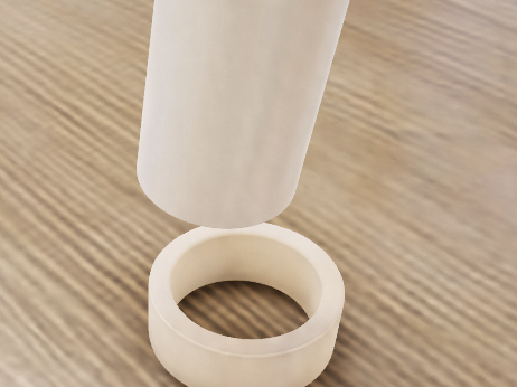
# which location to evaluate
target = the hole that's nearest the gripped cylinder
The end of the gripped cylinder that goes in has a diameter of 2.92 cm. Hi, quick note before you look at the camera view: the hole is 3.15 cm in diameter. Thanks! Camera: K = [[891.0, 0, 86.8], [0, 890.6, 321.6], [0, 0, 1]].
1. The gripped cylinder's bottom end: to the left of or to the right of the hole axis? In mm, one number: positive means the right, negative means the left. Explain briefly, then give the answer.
Bottom at (215, 175), hole at (245, 281)
Gap along the axis ≈ 30.2 mm
Pushed straight in, it lands at (207, 292)
Its miss has a component of 36.9 px to the left
Scale that way ≈ 4.84 px/mm
Offset = 36.9 / 4.84 = 7.6 mm
Answer: -7.6
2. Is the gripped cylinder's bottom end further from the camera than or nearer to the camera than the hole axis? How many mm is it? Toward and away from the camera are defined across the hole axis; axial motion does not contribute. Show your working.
Bottom at (215, 175), hole at (245, 281)
Gap along the axis ≈ 30.2 mm
Pushed straight in, it lands at (207, 292)
Its miss has a component of 13.5 px nearer to the camera
Scale that way ≈ 3.34 px/mm
Offset = 13.5 / 3.34 = 4.0 mm
Answer: 4.0 mm nearer
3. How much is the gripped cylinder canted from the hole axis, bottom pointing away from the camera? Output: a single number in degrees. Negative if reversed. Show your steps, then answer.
Bottom at (215, 175)
30 mm back along its center line: (244, 27)
If it were straight, that would be at (226, 23)
The difference has a component of 2.3 px nearer to the camera
At about 3.17 px/mm, that's 2.3 / 3.17 = 0.7 mm
Its rear end leans asin(0.7 / 30) = 1° that way, so its bottom points further from the camera
Answer: +1
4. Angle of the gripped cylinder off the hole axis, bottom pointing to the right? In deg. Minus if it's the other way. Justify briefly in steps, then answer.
Bottom at (215, 175)
30 mm back along its center line: (244, 27)
If it were straight, that would be at (226, 23)
The difference has a component of 18.3 px to the right
At about 6.37 px/mm, that's 18.3 / 6.37 = 2.9 mm
Its rear end leans asin(2.9 / 30) = 6° that way, so its bottom points to the left
Answer: -6
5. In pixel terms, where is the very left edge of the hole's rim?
(169, 275)
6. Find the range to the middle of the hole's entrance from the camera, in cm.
19.0 cm
